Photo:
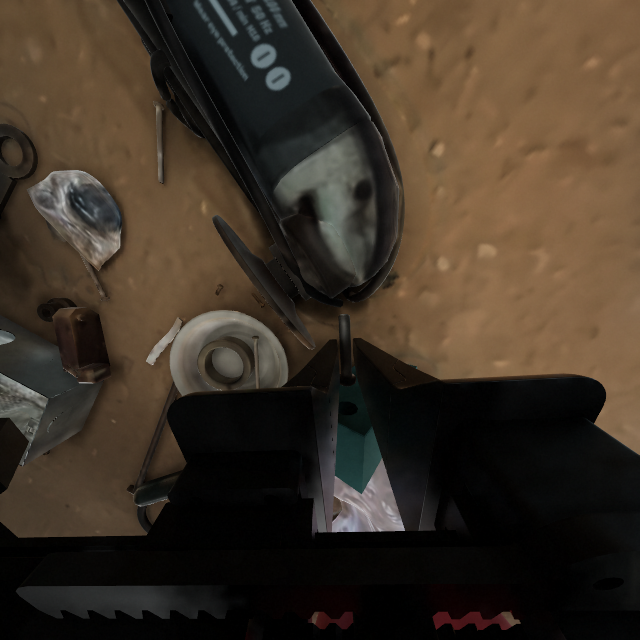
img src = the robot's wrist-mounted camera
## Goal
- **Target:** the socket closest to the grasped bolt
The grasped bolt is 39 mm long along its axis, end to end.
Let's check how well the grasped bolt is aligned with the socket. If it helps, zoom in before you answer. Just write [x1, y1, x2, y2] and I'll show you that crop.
[270, 320, 420, 470]
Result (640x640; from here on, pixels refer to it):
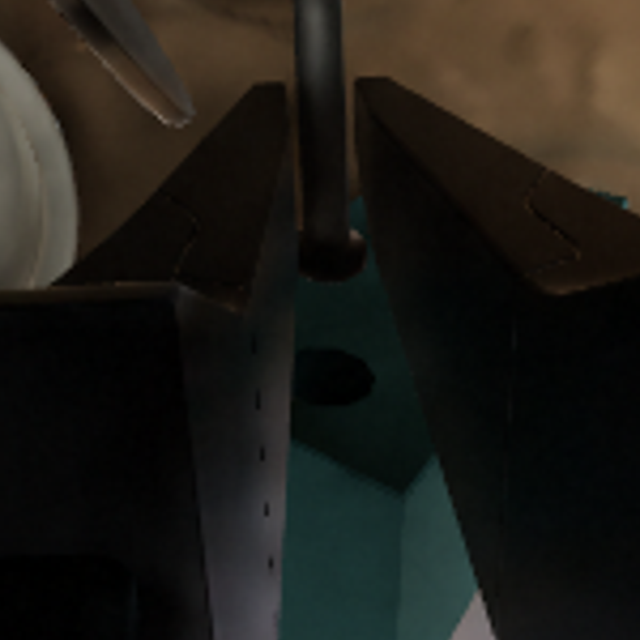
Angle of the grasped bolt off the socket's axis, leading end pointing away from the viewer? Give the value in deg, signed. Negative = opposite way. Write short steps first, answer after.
If it were straight, the grasped bolt would be seen about 62° from end-on
It's seen about 61° from end-on
Its back end leans 62 - 61 = 1° toward the viewer, so its leading end points away from the viewer
Final answer: 1
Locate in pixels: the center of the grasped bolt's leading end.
x=328, y=272
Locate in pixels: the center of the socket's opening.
x=326, y=375
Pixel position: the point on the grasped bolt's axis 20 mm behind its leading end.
x=322, y=126
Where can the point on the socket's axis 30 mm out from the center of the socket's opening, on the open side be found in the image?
x=332, y=162
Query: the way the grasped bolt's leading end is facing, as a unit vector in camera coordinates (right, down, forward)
[0.06, 0.98, 0.20]
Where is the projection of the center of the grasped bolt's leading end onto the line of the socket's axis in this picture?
x=329, y=274
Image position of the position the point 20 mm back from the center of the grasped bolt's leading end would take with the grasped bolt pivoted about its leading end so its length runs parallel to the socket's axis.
x=333, y=126
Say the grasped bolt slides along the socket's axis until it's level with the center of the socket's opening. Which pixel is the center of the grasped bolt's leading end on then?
x=325, y=373
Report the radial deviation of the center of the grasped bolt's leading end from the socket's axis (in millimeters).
0.4
